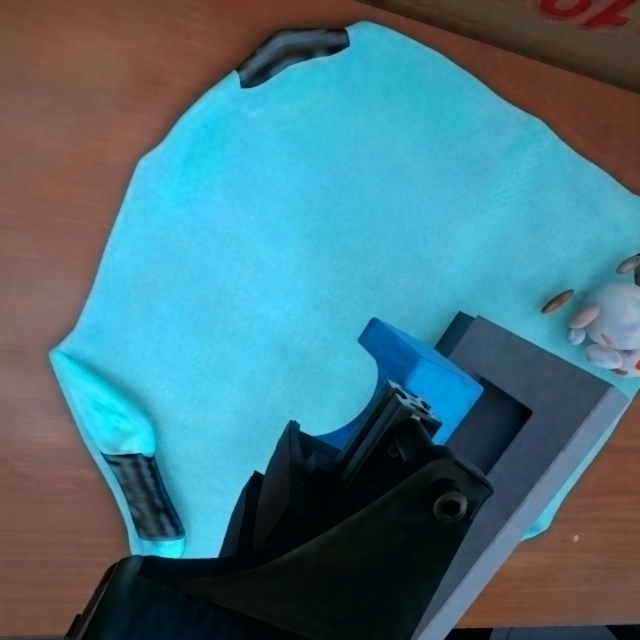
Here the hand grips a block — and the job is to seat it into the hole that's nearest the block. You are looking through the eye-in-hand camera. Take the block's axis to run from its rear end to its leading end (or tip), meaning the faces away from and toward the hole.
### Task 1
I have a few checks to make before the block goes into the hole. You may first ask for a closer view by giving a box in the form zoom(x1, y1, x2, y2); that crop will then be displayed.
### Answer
zoom(280, 280, 620, 620)
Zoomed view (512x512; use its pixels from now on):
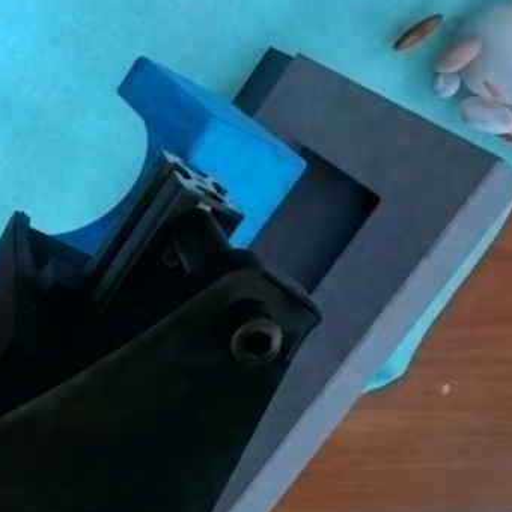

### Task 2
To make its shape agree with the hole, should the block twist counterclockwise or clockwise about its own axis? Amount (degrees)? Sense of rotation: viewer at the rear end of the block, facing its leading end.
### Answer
2° counterclockwise

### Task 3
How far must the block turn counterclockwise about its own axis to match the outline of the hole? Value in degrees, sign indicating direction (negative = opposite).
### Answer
2

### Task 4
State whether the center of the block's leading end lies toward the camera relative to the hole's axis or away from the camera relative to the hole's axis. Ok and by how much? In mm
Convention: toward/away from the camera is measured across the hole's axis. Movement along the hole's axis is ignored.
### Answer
0 mm

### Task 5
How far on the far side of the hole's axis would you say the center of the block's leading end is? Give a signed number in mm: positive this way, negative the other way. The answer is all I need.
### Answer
0

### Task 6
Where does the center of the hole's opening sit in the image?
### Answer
(258, 260)

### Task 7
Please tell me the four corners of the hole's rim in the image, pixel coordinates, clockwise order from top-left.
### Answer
(283, 131), (382, 198), (229, 405), (158, 310)

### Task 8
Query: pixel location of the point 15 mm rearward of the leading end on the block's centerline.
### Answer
(143, 216)

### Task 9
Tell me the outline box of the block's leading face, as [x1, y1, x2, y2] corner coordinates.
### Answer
[93, 98, 311, 382]

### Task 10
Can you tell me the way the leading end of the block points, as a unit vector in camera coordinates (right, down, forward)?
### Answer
[0.77, 0.38, 0.52]

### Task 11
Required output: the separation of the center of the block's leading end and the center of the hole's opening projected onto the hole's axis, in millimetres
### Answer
29

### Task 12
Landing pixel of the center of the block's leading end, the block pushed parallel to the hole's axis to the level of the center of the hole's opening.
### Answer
(258, 257)

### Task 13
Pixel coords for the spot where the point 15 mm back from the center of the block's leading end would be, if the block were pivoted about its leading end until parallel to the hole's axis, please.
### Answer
(145, 218)
